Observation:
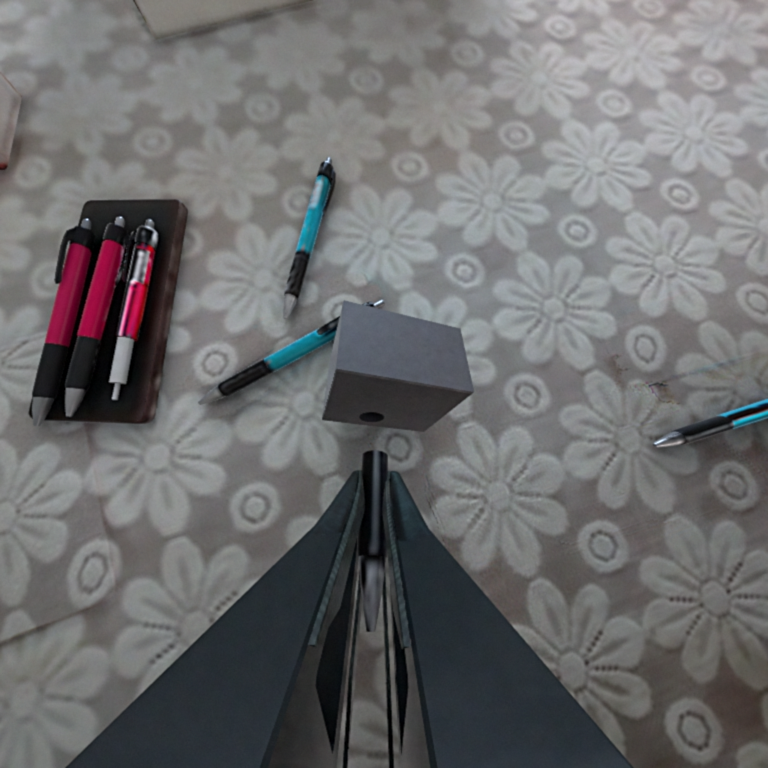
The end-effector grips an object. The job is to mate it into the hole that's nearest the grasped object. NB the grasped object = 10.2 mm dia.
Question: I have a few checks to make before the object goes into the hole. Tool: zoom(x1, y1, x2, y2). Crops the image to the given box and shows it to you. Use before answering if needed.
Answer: zoom(280, 380, 480, 580)
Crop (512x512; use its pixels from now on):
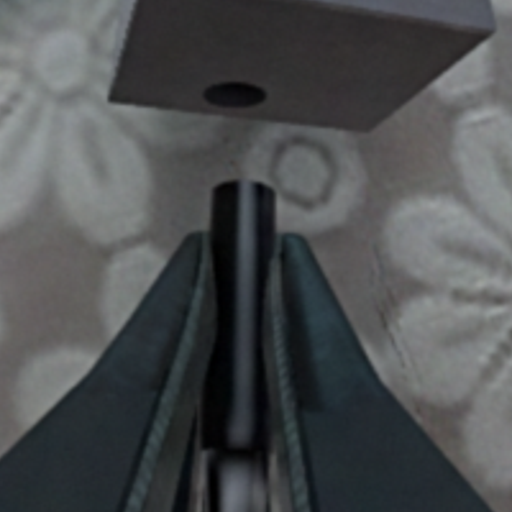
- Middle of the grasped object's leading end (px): (243, 194)
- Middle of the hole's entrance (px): (234, 95)
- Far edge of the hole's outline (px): (234, 108)
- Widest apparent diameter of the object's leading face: 67 px
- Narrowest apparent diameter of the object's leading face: 28 px
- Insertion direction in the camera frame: [0.00, -0.86, 0.52]
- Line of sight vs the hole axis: 66°
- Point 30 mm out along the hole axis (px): (230, 279)
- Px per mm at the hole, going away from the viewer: 2.3
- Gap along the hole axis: 19 mm
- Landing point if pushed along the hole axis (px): (244, 82)
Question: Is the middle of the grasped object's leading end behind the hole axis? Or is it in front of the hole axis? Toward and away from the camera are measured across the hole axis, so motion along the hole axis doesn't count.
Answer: In front
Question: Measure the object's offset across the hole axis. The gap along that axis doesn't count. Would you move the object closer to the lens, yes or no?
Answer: No
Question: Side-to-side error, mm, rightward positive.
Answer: 2 mm
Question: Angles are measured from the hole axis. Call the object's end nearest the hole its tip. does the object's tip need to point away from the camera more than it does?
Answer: no
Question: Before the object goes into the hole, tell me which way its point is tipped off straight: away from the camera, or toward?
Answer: Away
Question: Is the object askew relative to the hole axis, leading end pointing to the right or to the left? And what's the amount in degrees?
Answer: 1° right
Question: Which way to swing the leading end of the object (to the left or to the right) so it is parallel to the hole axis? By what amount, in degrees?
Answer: 1° left
